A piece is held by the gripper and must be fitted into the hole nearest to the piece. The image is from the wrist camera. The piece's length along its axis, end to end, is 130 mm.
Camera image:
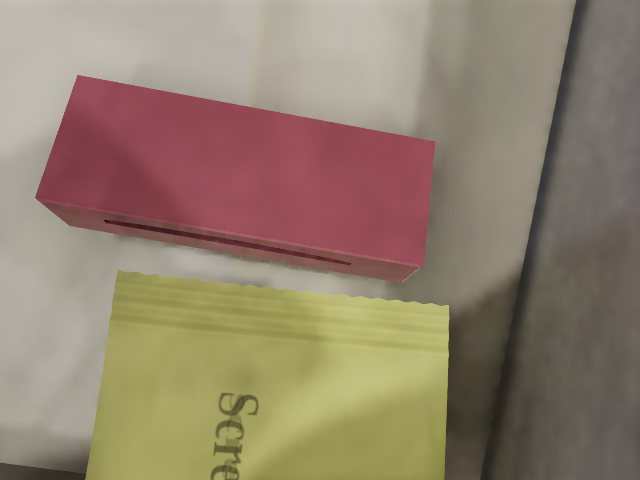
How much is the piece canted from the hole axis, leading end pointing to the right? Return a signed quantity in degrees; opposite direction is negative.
-4
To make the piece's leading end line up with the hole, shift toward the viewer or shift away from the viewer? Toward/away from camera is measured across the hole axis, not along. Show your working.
Leading end at [287, 286], hole at [228, 241]
Gap along the axis ≈ 15.6 mm
Pushed straight in, it lands at [301, 203]
Its miss has a component of 50.3 px toward the viewer
Scale that way ≈ 1.4 px/mm
Offset = 50.3 / 1.4 = 35.9 mm
Final answer: away
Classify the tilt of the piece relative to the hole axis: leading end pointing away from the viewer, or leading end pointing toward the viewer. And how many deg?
toward, 9°
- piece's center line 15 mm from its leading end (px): [277, 375]
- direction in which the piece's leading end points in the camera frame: [0.10, -0.99, 0.13]
